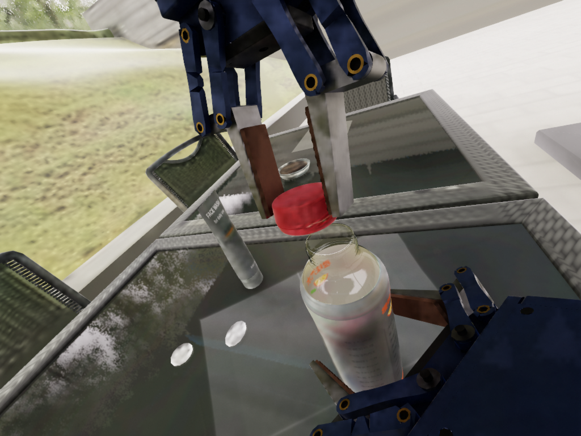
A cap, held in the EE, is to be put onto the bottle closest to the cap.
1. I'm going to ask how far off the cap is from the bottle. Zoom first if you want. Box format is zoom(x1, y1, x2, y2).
zoom(270, 150, 390, 270)
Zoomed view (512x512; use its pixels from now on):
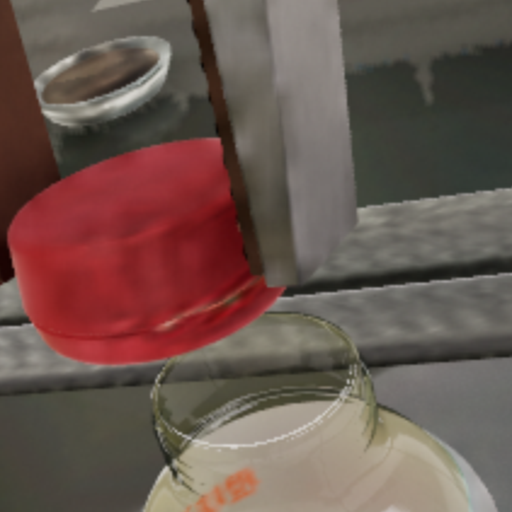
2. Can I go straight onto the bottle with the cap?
No. Tilt the cap's tail end 8° nearer to the camera, pivoting on its bottom. Shift the cap 8 mm to the right and 10 mm nearer to the camera. Then push it straight on.
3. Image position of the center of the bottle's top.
(252, 376)
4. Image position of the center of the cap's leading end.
(166, 300)
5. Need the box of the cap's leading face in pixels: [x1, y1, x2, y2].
[44, 240, 295, 371]
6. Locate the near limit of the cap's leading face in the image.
(183, 359)
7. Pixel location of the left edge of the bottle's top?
(151, 408)
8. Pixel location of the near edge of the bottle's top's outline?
(278, 444)
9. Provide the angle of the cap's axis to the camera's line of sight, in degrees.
65
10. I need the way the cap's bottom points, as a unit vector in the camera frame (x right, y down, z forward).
[0.30, 0.87, 0.39]
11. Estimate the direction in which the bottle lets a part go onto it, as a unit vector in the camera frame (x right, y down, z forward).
[0.32, 0.80, 0.51]
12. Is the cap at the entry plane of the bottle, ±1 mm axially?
no
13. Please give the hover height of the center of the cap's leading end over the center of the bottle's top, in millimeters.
10
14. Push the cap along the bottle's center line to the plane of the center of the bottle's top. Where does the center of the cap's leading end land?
(186, 353)
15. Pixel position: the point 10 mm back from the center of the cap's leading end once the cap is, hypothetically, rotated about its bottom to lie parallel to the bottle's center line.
(146, 243)
